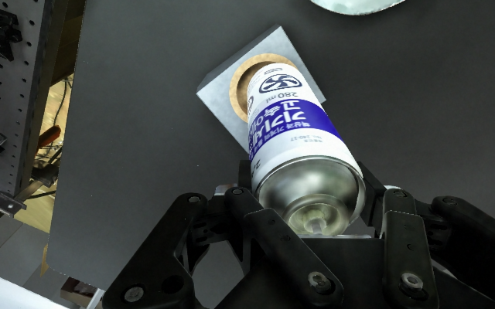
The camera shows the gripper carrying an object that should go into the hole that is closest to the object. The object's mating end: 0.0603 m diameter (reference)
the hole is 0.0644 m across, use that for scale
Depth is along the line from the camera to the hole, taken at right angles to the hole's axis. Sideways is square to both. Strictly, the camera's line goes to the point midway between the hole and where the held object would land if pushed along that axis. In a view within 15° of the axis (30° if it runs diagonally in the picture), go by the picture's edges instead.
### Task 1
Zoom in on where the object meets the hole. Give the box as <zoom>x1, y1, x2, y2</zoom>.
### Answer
<zoom>220, 10, 450, 240</zoom>
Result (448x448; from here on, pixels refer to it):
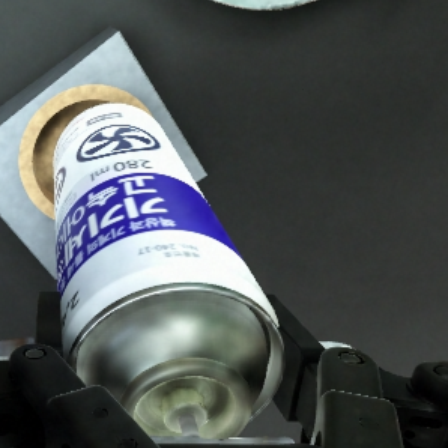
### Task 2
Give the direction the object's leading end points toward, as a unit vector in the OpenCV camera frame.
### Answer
[-0.01, -0.54, 0.84]
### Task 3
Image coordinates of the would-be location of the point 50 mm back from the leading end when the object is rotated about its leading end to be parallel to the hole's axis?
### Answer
(129, 190)
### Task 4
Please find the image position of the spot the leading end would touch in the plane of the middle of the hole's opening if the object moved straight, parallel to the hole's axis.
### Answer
(107, 154)
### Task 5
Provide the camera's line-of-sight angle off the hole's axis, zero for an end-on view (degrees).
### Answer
18°
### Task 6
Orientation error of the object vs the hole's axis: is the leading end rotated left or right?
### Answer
right
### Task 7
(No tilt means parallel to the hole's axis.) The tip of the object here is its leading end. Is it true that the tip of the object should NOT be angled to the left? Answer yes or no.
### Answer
no
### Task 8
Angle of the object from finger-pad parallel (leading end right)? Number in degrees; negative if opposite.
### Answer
-1
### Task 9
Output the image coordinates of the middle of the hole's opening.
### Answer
(91, 160)
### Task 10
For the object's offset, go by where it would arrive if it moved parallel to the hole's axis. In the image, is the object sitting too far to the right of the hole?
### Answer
Yes
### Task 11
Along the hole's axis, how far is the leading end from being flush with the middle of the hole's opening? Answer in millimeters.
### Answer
Unclear from this far: about 2 to 32 mm. A closer look would help.
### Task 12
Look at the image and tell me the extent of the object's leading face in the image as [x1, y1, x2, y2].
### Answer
[55, 102, 165, 209]
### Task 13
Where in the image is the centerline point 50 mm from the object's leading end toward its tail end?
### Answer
(121, 197)
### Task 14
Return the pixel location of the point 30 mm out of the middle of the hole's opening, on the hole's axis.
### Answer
(99, 178)
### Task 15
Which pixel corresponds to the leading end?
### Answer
(110, 158)
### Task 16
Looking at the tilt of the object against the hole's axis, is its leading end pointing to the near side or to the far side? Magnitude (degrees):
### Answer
near side, 1°
